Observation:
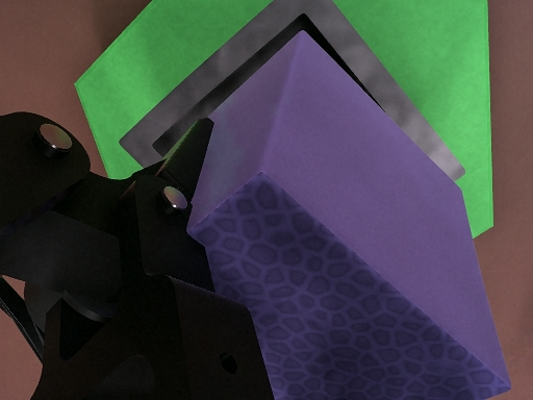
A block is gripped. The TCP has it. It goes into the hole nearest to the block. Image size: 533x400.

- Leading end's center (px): (300, 180)
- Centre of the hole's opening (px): (289, 157)
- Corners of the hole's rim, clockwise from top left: (150, 145), (300, 7), (432, 169), (281, 275)
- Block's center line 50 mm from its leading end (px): (276, 323)
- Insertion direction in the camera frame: [0.08, -0.43, 0.90]
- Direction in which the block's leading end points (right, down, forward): [0.15, -0.59, 0.79]
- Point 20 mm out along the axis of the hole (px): (286, 182)
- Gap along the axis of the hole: 23.6 mm
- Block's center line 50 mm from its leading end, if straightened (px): (293, 287)
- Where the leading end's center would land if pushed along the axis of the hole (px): (302, 150)
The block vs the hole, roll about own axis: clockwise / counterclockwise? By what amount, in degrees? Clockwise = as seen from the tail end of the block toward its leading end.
Counterclockwise, 4°
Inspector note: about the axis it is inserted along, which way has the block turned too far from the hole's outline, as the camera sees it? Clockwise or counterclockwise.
counterclockwise
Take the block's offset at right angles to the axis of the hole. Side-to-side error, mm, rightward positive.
3.9 mm
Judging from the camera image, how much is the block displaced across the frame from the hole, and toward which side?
3.9 mm toward the right
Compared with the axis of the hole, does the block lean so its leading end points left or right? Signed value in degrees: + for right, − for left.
3
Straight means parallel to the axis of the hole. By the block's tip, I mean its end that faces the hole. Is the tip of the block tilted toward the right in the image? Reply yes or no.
yes
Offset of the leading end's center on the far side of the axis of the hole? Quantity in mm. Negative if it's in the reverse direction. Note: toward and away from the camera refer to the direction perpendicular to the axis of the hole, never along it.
-2.6
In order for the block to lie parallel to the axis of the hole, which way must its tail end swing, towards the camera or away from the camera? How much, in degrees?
Towards, 11°
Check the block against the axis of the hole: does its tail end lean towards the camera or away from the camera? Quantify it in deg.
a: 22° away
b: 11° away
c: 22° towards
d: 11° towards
b
